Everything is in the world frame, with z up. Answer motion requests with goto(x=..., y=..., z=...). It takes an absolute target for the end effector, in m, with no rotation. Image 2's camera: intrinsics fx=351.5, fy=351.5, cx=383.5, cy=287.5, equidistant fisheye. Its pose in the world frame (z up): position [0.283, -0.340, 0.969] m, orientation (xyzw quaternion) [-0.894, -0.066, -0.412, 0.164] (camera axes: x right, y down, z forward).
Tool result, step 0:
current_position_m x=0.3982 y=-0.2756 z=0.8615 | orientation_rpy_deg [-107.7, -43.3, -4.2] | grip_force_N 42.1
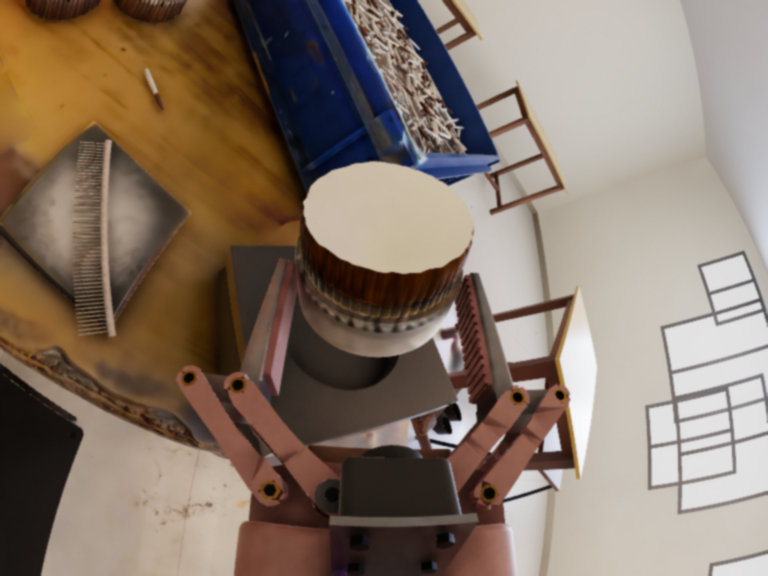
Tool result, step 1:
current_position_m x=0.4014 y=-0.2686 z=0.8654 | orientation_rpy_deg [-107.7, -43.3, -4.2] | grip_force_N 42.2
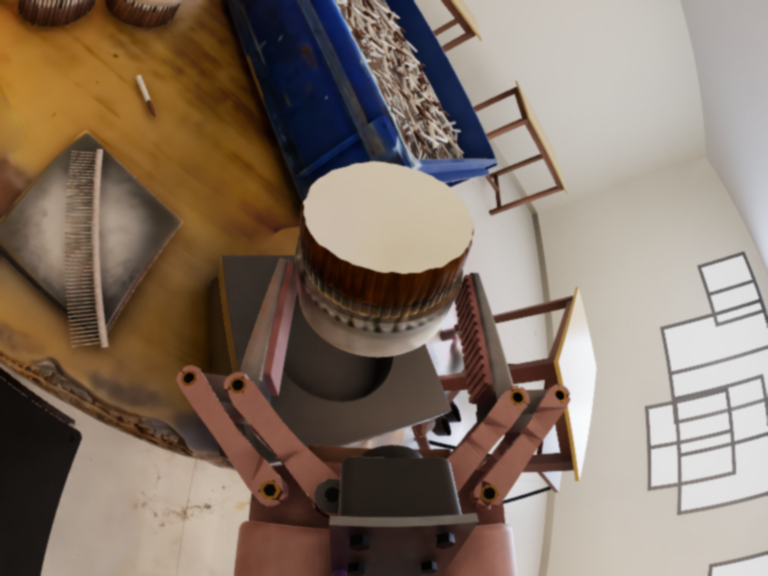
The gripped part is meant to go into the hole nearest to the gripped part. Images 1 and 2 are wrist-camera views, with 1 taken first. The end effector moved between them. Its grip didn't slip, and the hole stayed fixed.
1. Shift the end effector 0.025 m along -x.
goto(x=0.3764, y=-0.2686, z=0.8654)

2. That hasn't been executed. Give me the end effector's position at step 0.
x=0.3982 y=-0.2756 z=0.8615

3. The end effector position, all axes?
x=0.4014 y=-0.2686 z=0.8654
